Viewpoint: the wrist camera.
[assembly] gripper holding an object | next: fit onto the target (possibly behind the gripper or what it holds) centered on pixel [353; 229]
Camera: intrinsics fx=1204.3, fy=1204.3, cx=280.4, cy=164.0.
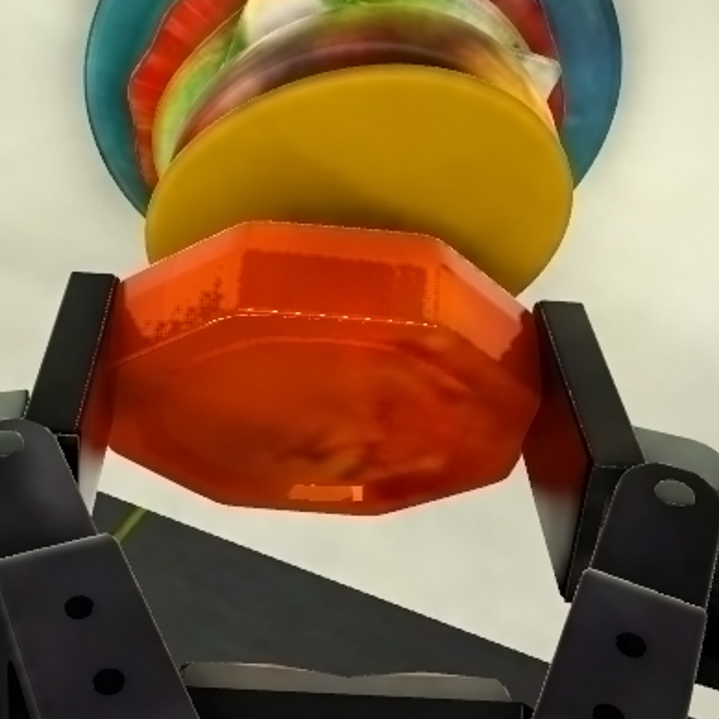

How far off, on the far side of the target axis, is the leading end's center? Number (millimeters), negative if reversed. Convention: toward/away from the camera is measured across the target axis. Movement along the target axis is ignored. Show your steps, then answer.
Leading end at (319, 339), target at (353, 229)
Gap along the axis ≈ 21.0 mm
Pushed straight on, it lands at (318, 248)
Its miss has a component of 18.2 px away from the camera
Scale that way ≈ 4.61 px/mm
Offset = 18.2 / 4.61 = 3.9 mm
=> 3.9
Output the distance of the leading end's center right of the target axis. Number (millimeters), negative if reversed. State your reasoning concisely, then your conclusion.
Leading end at (319, 339), target at (353, 229)
Gap along the axis ≈ 21.0 mm
Pushed straight on, it lands at (318, 248)
Its miss has a component of 35.9 px left
Scale that way ≈ 6.07 px/mm
Offset = 35.9 / 6.07 = 5.9 mm
=> -5.9
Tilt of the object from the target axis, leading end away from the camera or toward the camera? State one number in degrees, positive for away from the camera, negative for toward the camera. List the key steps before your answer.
If it were straight, the object would be seen about 45° from end-on
It's seen about 60° from end-on
Its back end leans 60 - 45 = 15° away from the camera, so its leading end points toward the camera
=> -15
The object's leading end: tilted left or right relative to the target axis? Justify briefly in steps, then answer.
Leading end at (319, 339)
10 mm back along its center line: (317, 398)
If it were straight, that would be at (319, 388)
The difference has a component of 3.0 px left
At about 6.84 px/mm, that's 3.0 / 6.84 = 0.4 mm
Its back end leans asin(0.4 / 10) = 2° that way, so its leading end points right
=> Right
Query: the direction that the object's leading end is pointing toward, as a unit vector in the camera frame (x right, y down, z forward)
[0.05, -0.78, 0.62]
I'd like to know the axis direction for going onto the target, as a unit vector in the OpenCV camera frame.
[0.02, -0.60, 0.80]
